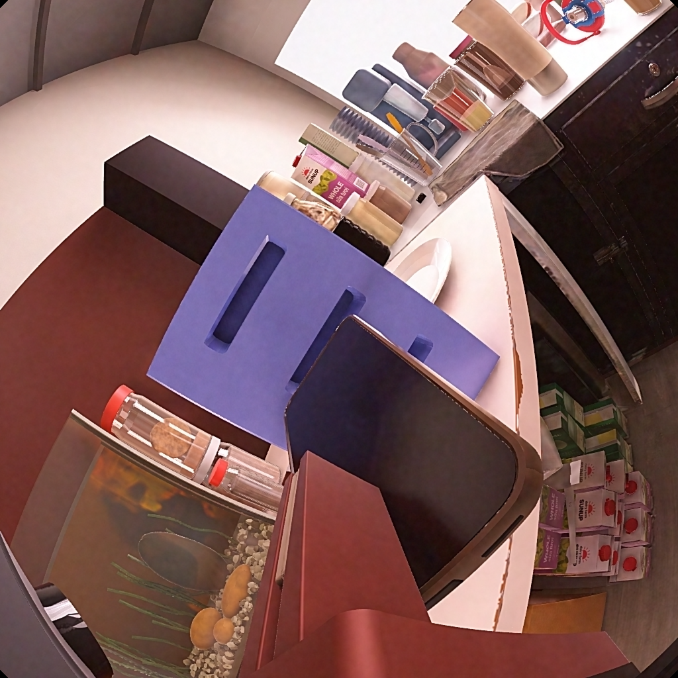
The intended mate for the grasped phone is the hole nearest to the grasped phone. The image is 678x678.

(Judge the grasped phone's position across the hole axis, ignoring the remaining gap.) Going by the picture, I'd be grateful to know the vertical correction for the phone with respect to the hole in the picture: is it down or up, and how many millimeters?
Up, 10.5 mm
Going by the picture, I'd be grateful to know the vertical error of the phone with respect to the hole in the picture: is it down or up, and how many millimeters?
Down, 10.5 mm
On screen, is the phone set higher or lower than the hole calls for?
lower
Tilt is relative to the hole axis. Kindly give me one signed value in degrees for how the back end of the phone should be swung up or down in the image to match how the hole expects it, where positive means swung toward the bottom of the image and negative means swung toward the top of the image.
-4°
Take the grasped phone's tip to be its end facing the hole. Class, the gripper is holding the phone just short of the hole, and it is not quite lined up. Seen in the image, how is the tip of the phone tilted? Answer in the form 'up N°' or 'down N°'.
up 4°
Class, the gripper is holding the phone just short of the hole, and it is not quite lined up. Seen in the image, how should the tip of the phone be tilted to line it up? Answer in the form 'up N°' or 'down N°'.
down 4°
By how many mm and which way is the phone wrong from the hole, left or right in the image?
6.3 mm left
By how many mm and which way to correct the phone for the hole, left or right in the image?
6.3 mm right
